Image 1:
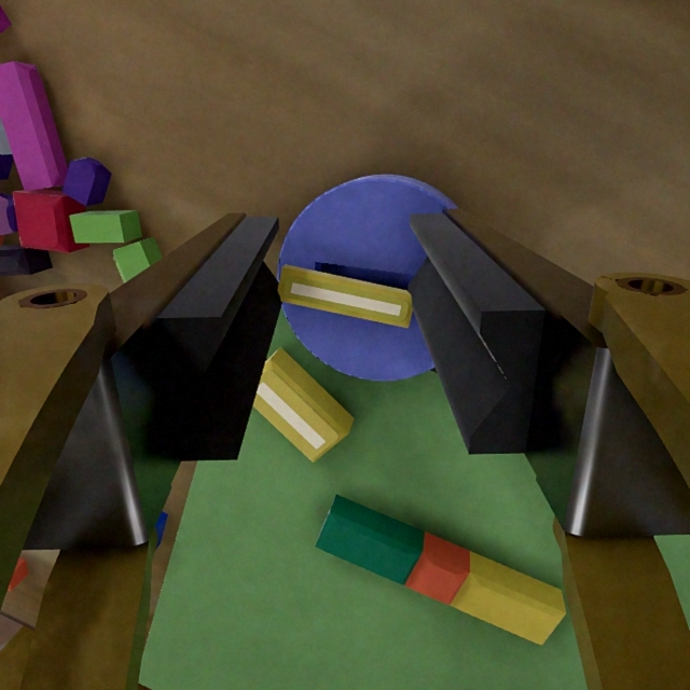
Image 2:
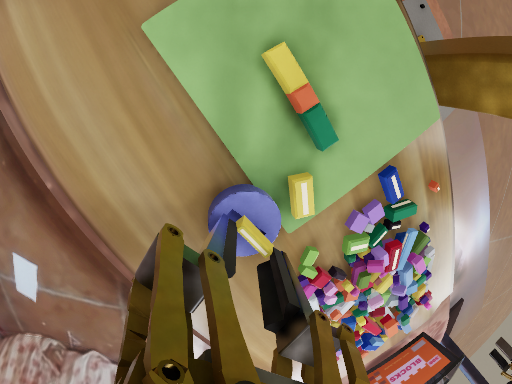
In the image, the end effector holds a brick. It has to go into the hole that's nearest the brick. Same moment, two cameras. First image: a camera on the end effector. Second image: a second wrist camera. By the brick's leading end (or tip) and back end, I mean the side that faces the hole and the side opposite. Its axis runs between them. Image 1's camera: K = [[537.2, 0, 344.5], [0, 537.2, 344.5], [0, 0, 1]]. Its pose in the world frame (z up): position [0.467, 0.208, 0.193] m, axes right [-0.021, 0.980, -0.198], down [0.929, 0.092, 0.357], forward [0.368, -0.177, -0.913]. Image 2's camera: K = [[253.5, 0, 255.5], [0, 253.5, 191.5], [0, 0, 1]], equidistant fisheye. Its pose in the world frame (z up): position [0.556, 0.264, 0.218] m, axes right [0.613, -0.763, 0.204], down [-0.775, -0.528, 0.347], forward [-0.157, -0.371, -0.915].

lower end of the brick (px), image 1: x=345, y=293
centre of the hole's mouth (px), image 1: x=376, y=287
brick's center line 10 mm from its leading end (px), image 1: x=346, y=298
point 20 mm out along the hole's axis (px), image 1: x=363, y=310
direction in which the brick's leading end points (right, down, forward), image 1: [-0.02, -0.21, 0.98]
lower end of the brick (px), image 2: x=255, y=233
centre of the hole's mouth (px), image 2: x=245, y=226
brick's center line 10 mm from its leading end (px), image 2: x=254, y=241
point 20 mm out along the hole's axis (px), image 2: x=251, y=240
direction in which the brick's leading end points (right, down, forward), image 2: [0.06, -0.35, 0.93]
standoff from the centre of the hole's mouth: 5.6 mm
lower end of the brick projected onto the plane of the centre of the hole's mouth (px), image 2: x=253, y=230
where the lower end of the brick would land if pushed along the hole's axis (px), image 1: x=349, y=287
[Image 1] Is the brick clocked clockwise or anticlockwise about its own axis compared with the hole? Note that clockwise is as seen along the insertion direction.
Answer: clockwise
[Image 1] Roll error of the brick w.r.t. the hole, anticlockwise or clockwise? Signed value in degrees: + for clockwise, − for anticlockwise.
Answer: 6.4
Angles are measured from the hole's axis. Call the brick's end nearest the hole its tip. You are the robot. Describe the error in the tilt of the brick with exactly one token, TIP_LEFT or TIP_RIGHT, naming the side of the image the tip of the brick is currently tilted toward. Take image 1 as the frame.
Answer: TIP_LEFT
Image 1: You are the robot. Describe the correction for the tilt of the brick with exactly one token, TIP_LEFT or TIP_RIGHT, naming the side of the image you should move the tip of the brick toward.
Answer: TIP_RIGHT
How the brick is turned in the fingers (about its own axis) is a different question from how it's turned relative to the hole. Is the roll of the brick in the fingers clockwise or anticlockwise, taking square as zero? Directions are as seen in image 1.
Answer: clockwise
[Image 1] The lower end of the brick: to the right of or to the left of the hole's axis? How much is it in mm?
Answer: left, 7.0 mm
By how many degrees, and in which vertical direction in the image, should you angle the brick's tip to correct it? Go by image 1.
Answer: 9.3° up
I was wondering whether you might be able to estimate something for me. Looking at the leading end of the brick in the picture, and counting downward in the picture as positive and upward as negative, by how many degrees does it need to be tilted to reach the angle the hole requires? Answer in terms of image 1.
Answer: -9.3°
